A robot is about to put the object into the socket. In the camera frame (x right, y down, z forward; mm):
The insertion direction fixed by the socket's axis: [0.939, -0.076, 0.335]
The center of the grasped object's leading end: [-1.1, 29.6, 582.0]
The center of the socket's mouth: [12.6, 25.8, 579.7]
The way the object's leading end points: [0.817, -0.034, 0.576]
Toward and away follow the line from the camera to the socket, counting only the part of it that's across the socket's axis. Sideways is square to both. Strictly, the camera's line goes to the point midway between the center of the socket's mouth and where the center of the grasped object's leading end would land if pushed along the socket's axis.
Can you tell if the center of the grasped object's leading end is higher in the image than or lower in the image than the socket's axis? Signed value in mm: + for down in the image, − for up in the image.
+2.3

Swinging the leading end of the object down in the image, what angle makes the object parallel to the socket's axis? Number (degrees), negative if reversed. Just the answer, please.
-1

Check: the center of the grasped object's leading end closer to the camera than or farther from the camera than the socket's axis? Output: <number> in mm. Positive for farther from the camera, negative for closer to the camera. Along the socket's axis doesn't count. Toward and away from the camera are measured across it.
+7.0

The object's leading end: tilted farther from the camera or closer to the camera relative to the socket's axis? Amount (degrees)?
Farther, 16°
